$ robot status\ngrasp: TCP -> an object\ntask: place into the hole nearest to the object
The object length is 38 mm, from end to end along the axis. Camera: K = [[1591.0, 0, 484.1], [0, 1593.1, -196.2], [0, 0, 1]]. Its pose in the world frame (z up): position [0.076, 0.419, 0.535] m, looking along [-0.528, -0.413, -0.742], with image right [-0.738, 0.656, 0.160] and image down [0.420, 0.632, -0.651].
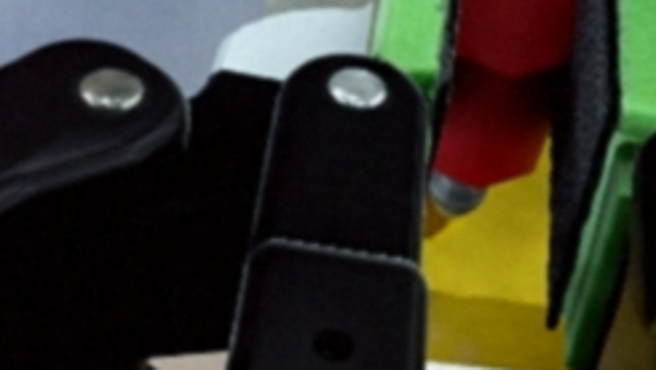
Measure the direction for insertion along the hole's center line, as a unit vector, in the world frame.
[0.00, 0.00, -1.00]
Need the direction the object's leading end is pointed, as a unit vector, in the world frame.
[0.06, 0.05, -1.00]
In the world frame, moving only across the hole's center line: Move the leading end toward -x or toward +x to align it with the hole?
-x
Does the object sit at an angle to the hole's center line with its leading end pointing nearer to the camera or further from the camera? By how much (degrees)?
4° nearer
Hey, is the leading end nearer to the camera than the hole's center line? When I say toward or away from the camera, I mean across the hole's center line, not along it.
Yes
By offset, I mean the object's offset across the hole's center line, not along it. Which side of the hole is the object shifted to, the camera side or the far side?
The camera side, 4.1 mm.
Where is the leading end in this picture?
(451, 206)
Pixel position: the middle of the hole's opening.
(420, 198)
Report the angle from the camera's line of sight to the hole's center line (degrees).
28
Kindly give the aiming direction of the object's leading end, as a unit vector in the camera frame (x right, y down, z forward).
[-0.17, 0.71, 0.69]
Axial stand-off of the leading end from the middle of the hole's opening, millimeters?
8.2 mm
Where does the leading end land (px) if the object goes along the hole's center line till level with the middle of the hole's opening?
(442, 237)
